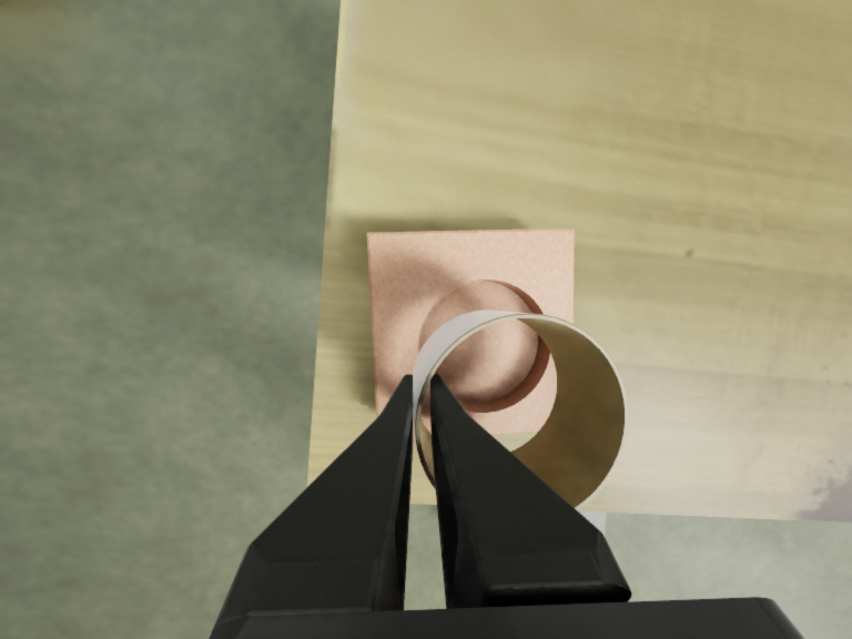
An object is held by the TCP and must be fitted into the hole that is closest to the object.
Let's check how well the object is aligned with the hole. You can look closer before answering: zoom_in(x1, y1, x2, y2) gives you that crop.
zoom_in(270, 170, 630, 530)
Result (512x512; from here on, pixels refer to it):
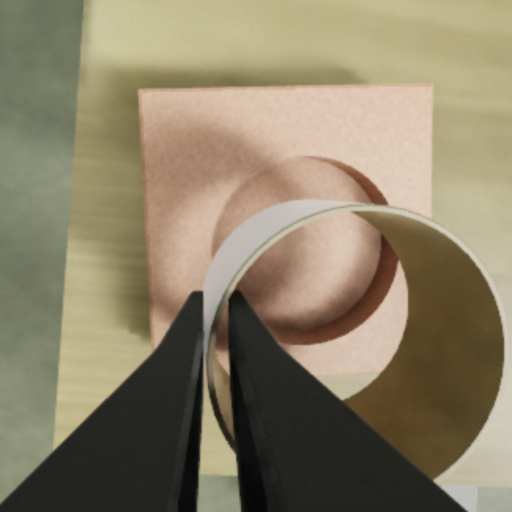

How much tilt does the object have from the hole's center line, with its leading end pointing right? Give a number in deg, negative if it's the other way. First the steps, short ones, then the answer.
Leading end at (308,307)
30 mm back along its center line: (337,335)
If it were straight, that would be at (336,338)
The difference has a component of 0.7 px right
At about 3.28 px/mm, that's 0.7 / 3.28 = 0.2 mm
Its back end leans asin(0.2 / 30) = 0° that way
Answer: 0

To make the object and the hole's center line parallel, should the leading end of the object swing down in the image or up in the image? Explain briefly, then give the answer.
Leading end at (308,307)
30 mm back along its center line: (337,335)
If it were straight, that would be at (336,338)
The difference has a component of 3.0 px up in the image
At about 3.26 px/mm, that's 3.0 / 3.26 = 0.9 mm
Its back end leans asin(0.9 / 30) = 2° that way, so its leading end points down in the image
Answer: Up

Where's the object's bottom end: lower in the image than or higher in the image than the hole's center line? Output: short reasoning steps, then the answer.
Leading end at (308,307), hole at (306,252)
Gap along the axis ≈ 23.2 mm
Pushed straight in, it lands at (293,290)
Its miss has a component of 37.3 px down in the image
Scale that way ≈ 2.32 px/mm
Offset = 37.3 / 2.32 = 16.1 mm
Answer: Lower
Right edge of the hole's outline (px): (399,251)
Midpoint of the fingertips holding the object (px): (215,307)
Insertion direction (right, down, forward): [-0.08, -0.09, 0.99]
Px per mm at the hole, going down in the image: 2.3
